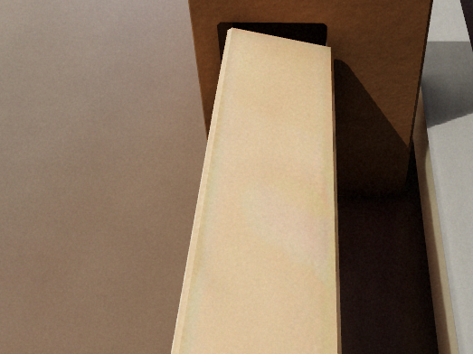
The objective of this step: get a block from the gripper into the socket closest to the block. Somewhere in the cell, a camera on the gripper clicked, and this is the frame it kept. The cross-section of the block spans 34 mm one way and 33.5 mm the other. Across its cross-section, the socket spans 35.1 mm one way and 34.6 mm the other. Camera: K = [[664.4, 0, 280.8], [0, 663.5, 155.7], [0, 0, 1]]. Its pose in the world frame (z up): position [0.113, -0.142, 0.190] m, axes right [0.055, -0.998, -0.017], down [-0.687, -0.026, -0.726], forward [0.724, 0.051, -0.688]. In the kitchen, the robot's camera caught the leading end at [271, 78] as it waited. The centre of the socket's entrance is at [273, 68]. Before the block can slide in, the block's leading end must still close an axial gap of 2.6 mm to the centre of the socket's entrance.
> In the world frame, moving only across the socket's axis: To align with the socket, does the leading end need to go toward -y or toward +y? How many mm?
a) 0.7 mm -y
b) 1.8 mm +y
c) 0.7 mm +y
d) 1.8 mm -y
a

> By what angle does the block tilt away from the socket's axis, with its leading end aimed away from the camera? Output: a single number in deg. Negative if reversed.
-1

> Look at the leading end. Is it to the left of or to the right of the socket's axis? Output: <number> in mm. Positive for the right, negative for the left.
-0.4

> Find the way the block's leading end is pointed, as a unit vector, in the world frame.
[1.00, 0.01, 0.02]

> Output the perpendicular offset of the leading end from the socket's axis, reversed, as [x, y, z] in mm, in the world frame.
[0.0, -0.7, 2.1]

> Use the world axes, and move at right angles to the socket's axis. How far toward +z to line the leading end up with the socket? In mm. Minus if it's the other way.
2.1

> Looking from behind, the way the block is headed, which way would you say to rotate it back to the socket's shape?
Counterclockwise.

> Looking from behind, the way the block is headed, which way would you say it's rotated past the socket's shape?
Clockwise.

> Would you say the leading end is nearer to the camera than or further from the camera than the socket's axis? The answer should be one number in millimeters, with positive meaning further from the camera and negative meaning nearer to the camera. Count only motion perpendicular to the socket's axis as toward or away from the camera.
2.1

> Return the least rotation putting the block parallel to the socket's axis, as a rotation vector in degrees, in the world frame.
[0, 1, -1]

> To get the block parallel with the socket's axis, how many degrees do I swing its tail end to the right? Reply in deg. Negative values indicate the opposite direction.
-1

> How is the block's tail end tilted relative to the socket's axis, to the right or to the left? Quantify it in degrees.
1° right

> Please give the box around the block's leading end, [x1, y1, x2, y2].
[213, 25, 334, 125]

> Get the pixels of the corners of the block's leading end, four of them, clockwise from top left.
[228, 25], [334, 46], [308, 125], [213, 107]

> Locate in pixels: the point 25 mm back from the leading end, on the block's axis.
[267, 129]

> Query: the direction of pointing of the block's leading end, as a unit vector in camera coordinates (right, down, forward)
[0.04, -0.70, 0.71]

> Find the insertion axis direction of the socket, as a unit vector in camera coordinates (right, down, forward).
[0.05, -0.69, 0.72]

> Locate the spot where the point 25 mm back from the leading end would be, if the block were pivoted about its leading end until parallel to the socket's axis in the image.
[265, 128]

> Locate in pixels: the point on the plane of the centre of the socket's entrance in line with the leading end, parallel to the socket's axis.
[271, 73]
